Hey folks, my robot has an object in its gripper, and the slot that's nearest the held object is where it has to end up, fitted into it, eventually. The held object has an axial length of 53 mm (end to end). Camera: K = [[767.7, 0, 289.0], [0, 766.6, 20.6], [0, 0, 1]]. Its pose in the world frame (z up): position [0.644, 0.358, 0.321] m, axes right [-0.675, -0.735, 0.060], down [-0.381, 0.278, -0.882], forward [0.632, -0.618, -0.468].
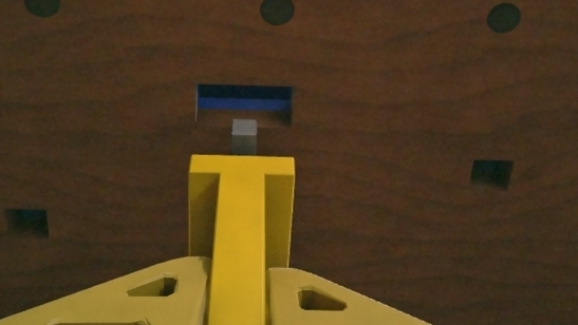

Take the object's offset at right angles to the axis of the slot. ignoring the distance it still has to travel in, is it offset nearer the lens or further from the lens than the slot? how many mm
nearer the lens, 2.4 mm
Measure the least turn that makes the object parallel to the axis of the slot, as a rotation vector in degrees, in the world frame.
[0, 0, 1]
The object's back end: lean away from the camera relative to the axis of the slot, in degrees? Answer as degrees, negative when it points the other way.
0
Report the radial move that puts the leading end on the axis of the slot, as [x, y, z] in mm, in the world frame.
[-0.1, -0.1, -2.4]
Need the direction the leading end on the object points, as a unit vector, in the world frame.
[0.76, -0.65, -0.03]
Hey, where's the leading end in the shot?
x=242, y=160
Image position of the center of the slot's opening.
x=244, y=106
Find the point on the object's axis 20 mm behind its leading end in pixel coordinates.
x=239, y=249
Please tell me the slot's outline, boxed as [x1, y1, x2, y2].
[195, 84, 294, 127]
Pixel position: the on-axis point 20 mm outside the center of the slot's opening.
x=243, y=174
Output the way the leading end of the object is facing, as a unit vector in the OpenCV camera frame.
[-0.03, -0.45, 0.89]
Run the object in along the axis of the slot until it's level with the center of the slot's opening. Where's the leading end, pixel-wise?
x=244, y=95
